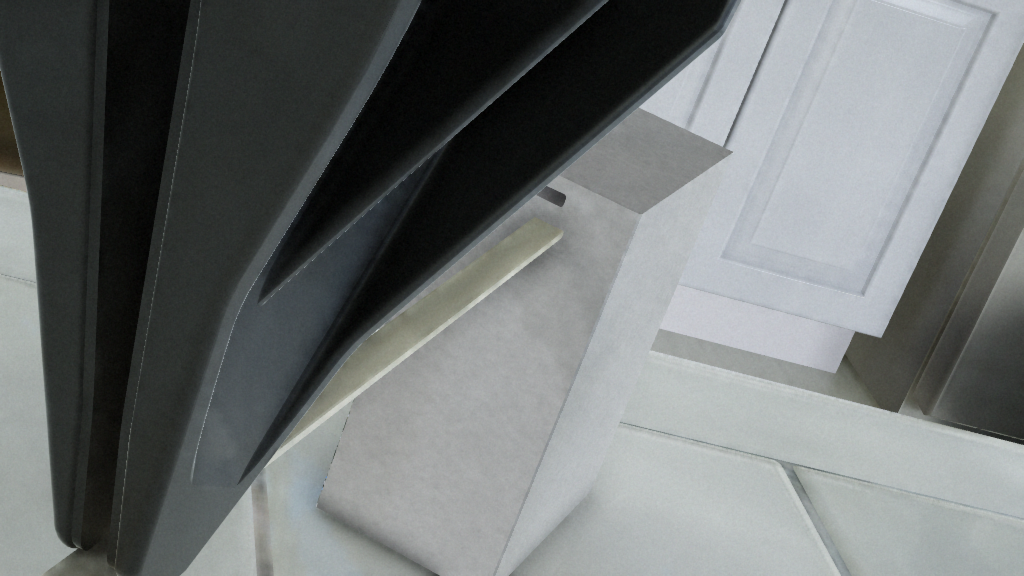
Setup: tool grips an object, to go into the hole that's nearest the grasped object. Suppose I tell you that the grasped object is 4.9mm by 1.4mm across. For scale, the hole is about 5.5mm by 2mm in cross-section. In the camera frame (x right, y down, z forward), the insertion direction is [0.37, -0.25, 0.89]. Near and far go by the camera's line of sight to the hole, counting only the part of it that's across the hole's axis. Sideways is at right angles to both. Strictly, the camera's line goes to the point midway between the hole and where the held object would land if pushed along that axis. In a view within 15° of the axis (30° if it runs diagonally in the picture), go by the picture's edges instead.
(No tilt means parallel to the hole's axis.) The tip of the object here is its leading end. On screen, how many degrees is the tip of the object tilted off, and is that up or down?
3°, up
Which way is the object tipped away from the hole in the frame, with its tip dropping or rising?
rising
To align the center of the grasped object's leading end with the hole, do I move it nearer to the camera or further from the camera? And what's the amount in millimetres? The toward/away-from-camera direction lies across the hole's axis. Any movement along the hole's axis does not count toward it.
0.5 mm further
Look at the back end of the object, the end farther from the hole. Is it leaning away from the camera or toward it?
Away
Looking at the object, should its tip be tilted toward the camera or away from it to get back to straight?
away
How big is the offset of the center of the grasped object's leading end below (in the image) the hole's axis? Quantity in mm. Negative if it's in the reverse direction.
4.2
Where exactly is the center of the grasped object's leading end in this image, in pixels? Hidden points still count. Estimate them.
(547,227)
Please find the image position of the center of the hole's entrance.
(548,193)
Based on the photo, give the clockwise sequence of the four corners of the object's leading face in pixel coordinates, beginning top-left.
(533,216), (564,231), (561,239), (531,224)
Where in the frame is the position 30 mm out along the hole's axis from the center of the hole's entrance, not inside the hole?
(465,240)
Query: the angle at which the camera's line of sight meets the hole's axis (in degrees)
24
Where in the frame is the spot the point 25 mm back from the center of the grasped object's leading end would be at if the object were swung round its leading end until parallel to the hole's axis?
(478,270)
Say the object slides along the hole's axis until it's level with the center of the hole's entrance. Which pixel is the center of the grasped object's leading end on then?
(565,217)
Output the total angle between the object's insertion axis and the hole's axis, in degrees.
5
